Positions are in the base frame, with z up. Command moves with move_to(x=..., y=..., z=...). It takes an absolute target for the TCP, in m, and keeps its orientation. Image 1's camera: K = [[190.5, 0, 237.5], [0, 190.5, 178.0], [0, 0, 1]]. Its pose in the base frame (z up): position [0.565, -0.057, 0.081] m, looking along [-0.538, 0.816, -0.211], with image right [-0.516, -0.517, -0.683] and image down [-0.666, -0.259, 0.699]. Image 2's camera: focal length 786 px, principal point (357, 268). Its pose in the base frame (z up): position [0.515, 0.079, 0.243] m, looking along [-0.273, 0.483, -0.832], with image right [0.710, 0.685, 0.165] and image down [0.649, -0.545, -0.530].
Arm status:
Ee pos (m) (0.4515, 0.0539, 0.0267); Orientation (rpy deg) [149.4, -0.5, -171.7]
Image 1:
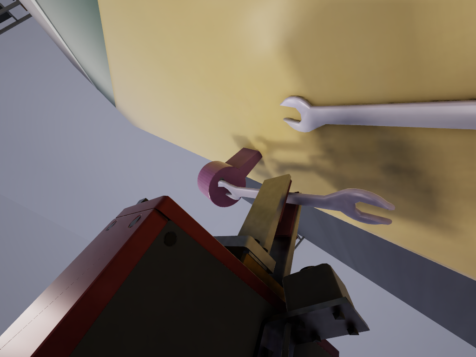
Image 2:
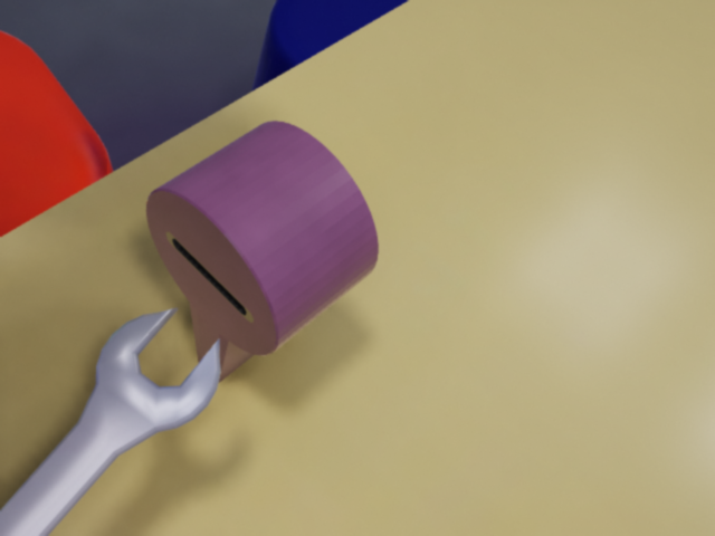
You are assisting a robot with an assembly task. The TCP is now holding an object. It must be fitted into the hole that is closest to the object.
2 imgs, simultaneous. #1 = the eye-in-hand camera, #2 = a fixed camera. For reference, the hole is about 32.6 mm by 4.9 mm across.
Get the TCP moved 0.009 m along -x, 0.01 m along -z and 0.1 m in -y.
move_to(x=0.4425, y=-0.0461, z=0.0167)

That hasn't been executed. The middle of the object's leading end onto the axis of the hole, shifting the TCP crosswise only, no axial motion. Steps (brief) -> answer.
Now at (0.4515, 0.0539, 0.0267)
Move by (-0.0143, 0.0000, -0.0101)
x: 0.4515 - 0.0143 = 0.4372
y: 0.0539 + 0.0000 = 0.0539
z: 0.0267 - 0.0101 = 0.0166
Answer: move_to(x=0.4372, y=0.0539, z=0.0166)
